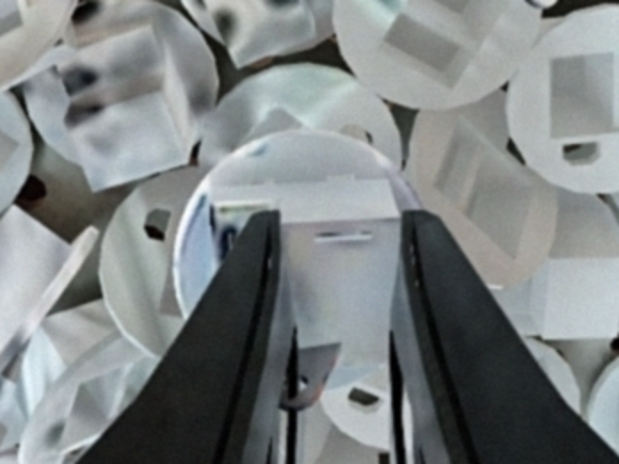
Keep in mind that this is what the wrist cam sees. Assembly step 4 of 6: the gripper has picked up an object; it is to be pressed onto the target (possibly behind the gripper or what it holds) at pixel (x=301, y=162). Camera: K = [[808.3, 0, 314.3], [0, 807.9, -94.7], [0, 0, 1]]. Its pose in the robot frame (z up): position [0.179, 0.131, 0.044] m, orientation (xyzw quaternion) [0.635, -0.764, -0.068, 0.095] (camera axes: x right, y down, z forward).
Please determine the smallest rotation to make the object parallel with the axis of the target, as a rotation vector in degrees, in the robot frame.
[-2, -14, 0]
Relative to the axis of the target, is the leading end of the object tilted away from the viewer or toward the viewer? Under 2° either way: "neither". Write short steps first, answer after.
Leading end at (304, 254)
20 mm back along its center line: (311, 330)
If it were straight, that would be at (313, 374)
The difference has a component of 39.8 px toward the viewer
At about 7.93 px/mm, that's 39.8 / 7.93 = 5.0 mm
Its back end leans asin(5.0 / 20) = 14° that way, so its leading end points away from the viewer
Final answer: Away
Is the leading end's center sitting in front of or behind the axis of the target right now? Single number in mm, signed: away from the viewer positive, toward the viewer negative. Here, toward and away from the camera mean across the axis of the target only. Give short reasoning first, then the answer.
Leading end at (304, 254), target at (301, 162)
Gap along the axis ≈ 26.2 mm
Pushed straight on, it lands at (296, 151)
Its miss has a component of 11.4 px toward the viewer
Scale that way ≈ 5.54 px/mm
Offset = 11.4 / 5.54 = 2.1 mm
Final answer: -2.1
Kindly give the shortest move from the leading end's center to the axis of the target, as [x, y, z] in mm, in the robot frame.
[-2.1, -0.3, 0.0]
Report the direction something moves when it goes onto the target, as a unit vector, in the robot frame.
[0.00, 0.00, -1.00]
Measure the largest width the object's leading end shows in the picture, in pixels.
257 px
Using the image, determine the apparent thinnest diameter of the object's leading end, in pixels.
250 px
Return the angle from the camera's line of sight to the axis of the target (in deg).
31°
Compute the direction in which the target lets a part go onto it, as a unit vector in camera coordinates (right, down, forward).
[-0.06, -0.22, 0.97]
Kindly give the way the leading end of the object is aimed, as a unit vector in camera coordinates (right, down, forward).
[-0.05, 0.03, 1.00]
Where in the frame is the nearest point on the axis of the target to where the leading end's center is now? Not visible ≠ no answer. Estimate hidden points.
(309, 267)
